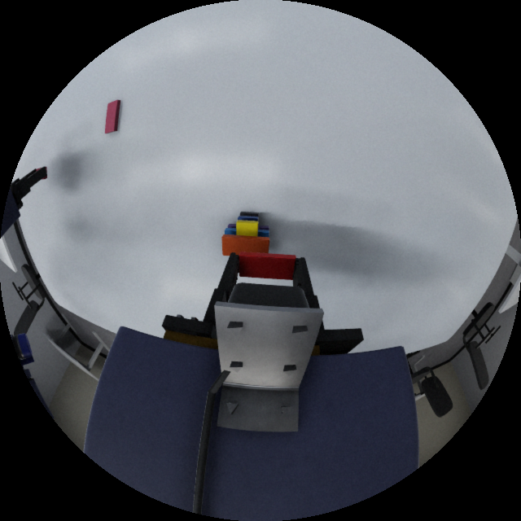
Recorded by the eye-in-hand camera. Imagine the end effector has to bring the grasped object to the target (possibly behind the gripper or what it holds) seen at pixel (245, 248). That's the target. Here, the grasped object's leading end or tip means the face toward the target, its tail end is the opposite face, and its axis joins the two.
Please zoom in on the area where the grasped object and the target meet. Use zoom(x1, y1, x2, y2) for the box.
zoom(170, 160, 350, 340)
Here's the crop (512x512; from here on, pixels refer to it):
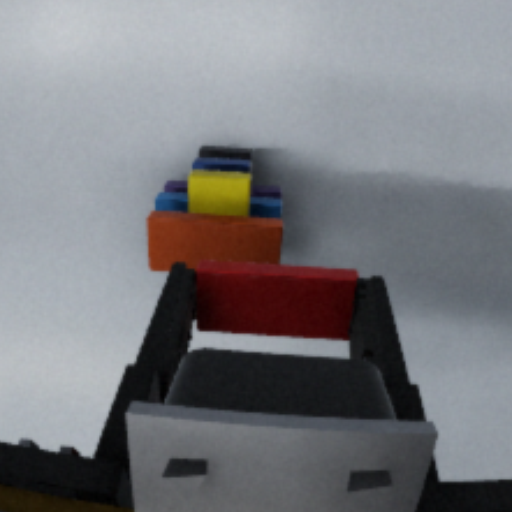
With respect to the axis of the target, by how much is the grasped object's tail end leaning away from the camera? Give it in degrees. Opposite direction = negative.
-1
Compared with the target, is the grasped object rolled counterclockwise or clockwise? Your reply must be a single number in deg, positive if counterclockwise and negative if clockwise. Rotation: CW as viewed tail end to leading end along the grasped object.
1
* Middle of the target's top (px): x=213, y=250
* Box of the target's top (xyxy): [145, 217, 283, 282]
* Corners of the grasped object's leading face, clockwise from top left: x=198, y=258, x=358, y=268, x=348, y=327, x=199, y=318
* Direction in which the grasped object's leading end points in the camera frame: [0.06, -0.51, 0.86]
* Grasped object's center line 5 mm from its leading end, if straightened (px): x=276, y=304
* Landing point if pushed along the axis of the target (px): x=277, y=253
